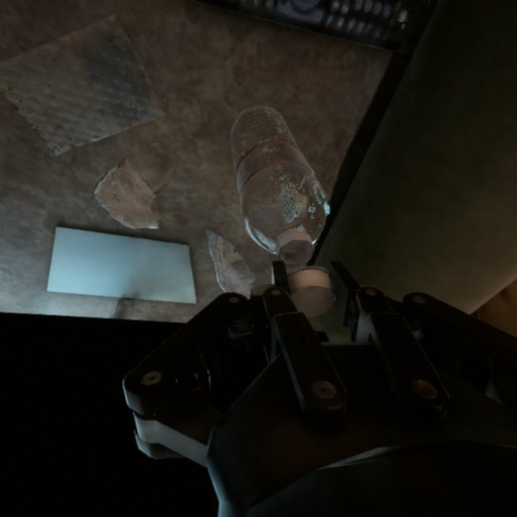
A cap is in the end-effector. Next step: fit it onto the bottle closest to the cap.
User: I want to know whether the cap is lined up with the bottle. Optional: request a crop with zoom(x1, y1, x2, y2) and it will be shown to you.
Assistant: zoom(260, 230, 360, 330)
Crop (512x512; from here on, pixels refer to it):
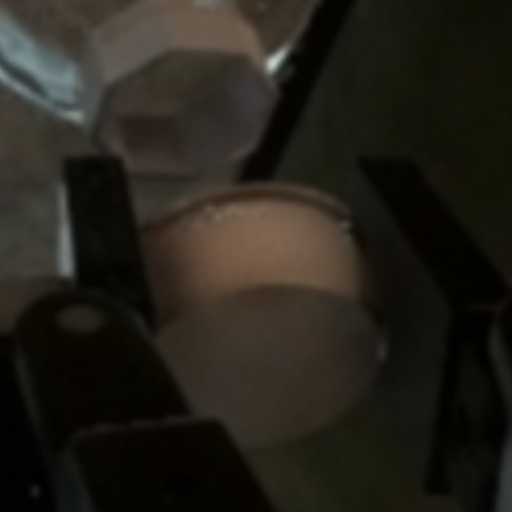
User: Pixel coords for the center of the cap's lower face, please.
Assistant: (238, 279)
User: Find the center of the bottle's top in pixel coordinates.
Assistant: (182, 118)
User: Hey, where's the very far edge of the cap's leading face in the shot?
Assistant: (263, 361)
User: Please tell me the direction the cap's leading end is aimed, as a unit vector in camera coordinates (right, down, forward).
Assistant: [-0.07, -0.64, 0.76]
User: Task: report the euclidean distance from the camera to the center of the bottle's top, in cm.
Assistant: 18.7 cm
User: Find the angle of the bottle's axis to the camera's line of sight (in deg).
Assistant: 46
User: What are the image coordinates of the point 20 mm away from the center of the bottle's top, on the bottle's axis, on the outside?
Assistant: (218, 236)
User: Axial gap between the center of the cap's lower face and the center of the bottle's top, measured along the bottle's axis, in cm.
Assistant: 2.71 cm
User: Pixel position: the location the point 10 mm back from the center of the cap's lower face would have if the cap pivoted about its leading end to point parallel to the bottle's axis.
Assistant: (259, 349)
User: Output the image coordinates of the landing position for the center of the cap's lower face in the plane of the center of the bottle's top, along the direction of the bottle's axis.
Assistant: (187, 115)
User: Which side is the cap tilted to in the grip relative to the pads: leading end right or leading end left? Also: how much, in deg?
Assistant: 4 deg left
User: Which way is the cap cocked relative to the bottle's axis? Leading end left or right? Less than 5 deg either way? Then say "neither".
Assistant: neither
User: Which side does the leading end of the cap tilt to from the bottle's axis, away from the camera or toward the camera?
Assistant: away
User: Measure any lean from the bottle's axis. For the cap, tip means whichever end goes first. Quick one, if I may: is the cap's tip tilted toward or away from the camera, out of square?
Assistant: Away
